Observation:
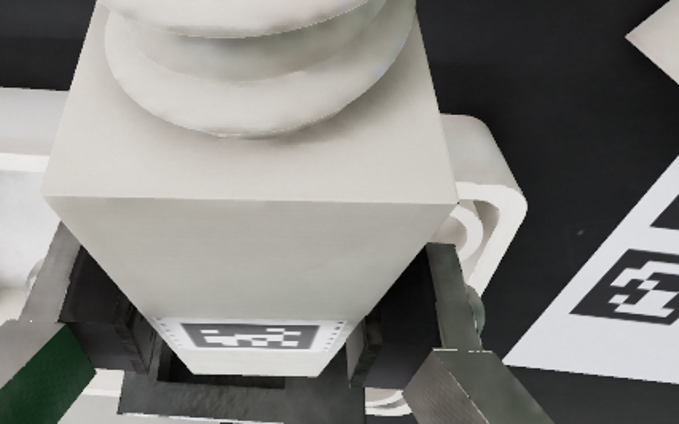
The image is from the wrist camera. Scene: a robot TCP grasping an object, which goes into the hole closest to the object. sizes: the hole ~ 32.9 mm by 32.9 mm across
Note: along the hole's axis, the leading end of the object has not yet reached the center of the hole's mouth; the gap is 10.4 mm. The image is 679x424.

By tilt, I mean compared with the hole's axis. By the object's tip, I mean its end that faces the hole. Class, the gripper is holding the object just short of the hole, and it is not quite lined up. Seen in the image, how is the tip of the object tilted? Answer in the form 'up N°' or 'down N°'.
down 3°
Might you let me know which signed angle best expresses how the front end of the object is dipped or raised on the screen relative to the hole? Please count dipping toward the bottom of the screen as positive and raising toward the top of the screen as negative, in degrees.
+3°
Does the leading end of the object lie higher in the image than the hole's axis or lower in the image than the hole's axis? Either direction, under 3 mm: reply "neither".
neither
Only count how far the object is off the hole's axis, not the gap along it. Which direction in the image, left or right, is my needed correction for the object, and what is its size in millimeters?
Left, 8 mm
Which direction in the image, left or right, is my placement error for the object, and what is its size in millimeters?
Right, 8 mm
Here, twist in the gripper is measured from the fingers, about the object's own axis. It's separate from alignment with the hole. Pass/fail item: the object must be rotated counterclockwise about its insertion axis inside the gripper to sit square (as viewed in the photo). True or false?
False
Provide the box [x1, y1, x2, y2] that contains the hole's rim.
[156, 252, 288, 389]
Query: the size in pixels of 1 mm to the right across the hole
3.7
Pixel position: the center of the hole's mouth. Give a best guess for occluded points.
(226, 316)
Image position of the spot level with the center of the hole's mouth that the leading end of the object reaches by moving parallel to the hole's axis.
(256, 315)
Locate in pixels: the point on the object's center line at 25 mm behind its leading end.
(256, 281)
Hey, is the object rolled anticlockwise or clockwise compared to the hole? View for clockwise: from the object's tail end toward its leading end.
Anticlockwise
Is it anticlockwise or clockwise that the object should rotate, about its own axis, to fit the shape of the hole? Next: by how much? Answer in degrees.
2 degrees clockwise
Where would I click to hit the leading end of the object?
(256, 308)
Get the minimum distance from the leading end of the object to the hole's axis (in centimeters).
0.8
